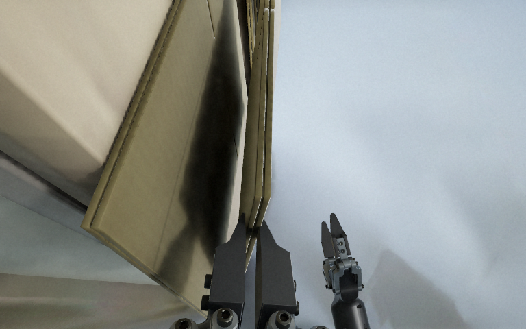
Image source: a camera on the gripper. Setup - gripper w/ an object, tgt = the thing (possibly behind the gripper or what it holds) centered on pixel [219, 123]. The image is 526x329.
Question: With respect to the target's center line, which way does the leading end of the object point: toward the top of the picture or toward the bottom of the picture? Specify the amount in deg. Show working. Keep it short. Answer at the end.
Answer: Leading end at (248, 127)
10 mm back along its center line: (260, 129)
If it were straight, that would be at (260, 128)
The difference has a component of 0.9 px toward the bottom of the picture
At about 1.25 px/mm, that's 0.9 / 1.25 = 0.7 mm
Its tail end leans asin(0.7 / 10) = 4° that way, so its leading end points toward the top of the picture
=> up, 4°

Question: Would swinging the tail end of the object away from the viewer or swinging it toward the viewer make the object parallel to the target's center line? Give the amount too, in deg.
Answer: toward, 9°
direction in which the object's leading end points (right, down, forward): [-0.99, -0.10, -0.09]
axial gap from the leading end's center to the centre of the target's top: 24.7 mm
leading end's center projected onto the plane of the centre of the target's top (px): (218, 126)
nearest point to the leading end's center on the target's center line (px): (249, 124)
